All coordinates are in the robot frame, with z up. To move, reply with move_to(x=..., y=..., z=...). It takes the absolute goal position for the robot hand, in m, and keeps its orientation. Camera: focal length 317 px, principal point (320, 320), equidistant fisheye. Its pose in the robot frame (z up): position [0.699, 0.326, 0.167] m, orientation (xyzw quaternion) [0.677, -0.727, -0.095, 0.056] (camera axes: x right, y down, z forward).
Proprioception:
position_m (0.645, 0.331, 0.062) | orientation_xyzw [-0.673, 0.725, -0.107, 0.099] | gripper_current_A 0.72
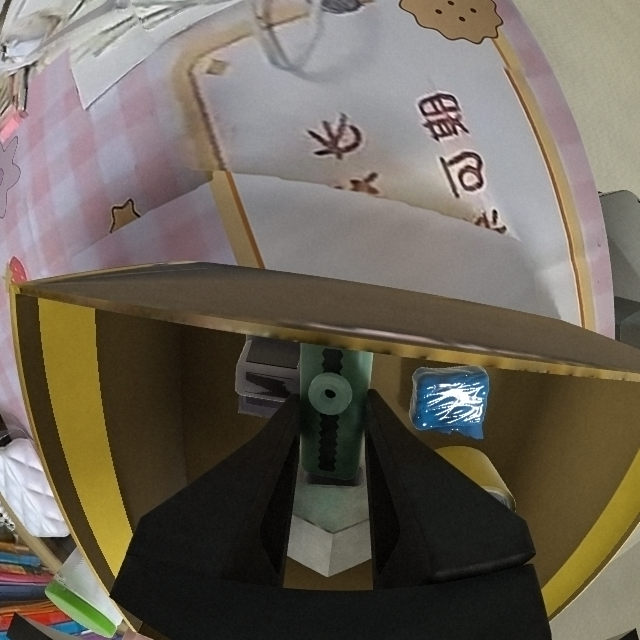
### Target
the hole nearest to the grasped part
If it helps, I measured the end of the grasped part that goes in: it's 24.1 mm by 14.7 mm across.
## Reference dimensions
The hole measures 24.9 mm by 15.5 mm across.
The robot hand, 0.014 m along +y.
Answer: move_to(x=0.645, y=0.345, z=0.062)

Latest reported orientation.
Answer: [-0.673, 0.725, -0.107, 0.099]

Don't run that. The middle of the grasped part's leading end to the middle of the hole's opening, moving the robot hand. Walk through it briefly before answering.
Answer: Now at (0.645, 0.331, 0.062)
Move by (-0.002, -0.001, 0.000)
x: 0.645 - 0.002 = 0.643
y: 0.331 - 0.001 = 0.330
z: 0.062 + 0.000 = 0.062
So: move_to(x=0.643, y=0.330, z=0.062)
